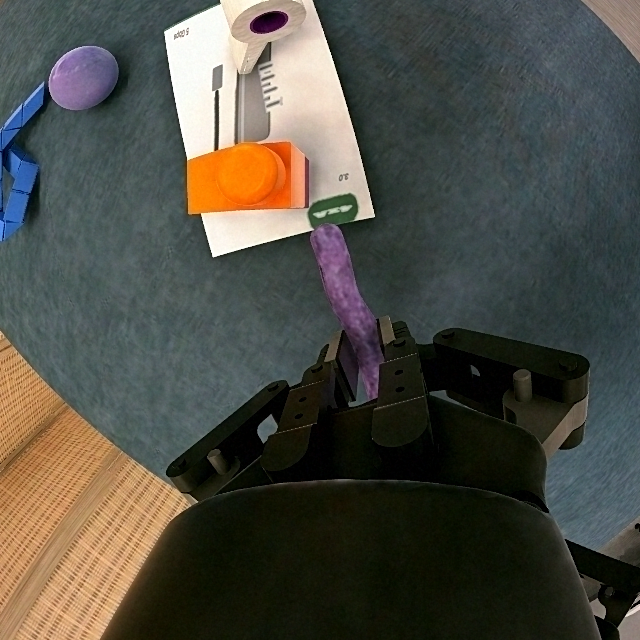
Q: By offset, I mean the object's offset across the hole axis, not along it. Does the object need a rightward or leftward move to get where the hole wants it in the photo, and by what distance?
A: Rightward, 7.6 mm
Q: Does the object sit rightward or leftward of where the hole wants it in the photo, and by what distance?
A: Leftward, 7.6 mm
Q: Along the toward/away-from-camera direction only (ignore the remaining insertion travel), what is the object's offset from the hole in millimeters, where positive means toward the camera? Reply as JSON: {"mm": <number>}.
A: {"mm": 5.0}
